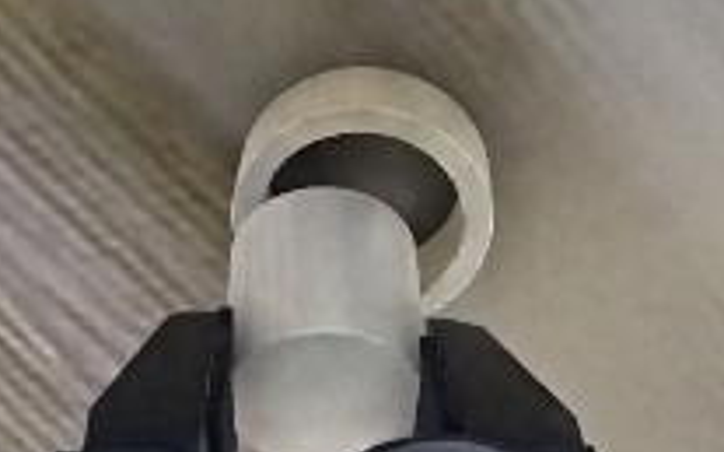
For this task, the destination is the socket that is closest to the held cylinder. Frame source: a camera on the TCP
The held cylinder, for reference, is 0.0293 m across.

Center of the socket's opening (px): [360, 225]
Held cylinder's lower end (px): [323, 258]
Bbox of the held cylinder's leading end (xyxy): [231, 186, 415, 323]
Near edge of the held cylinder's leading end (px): [329, 186]
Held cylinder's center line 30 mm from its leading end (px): [325, 400]
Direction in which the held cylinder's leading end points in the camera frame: [0.02, -0.67, 0.74]
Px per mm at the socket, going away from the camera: 5.3
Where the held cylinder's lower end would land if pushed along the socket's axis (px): [324, 242]
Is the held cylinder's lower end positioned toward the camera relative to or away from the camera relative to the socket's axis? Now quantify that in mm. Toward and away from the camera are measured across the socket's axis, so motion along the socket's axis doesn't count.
Away, 3.9 mm
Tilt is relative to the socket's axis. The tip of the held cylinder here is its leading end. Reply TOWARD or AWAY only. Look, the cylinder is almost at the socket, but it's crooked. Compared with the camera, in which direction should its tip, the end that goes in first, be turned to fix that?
AWAY
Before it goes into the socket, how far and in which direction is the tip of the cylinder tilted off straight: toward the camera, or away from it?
9° toward the camera
